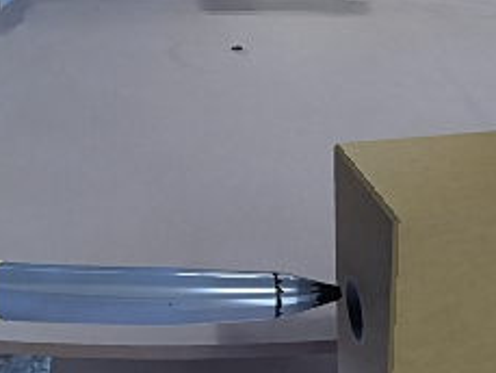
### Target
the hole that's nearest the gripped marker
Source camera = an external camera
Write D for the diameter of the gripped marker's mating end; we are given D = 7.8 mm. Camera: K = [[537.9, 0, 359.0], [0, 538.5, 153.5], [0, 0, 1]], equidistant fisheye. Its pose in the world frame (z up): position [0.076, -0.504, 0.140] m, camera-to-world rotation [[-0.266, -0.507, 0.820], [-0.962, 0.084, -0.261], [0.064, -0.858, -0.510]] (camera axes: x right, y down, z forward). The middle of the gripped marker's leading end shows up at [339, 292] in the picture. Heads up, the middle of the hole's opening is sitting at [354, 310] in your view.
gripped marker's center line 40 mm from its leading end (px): [73, 294]
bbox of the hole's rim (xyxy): [346, 279, 362, 340]
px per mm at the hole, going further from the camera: 1.5
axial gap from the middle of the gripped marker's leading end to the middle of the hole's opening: 1 mm
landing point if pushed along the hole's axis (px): [347, 291]
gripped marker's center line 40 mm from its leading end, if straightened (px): [79, 319]

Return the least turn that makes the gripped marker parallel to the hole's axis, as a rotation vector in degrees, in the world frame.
[-7, 0, 1]

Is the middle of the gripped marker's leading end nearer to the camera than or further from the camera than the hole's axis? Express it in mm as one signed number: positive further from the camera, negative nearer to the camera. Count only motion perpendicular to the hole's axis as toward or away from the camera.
+2

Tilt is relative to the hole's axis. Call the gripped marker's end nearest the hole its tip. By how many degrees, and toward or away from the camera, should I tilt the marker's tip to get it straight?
4.8 degrees, toward the camera.

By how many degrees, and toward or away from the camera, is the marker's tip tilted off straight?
4.8 degrees, away from the camera.

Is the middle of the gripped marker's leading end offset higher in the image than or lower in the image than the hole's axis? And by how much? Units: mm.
higher, 3 mm

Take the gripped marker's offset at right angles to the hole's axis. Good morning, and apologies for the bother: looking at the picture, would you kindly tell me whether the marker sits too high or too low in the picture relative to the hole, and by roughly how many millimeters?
Too high, by 3 mm

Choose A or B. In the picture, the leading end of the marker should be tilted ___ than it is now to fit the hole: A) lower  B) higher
B

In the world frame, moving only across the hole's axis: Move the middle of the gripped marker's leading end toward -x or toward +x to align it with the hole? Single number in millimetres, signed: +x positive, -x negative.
-4

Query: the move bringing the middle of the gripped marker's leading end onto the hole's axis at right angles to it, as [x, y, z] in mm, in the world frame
[-3.8, 0.0, -0.1]
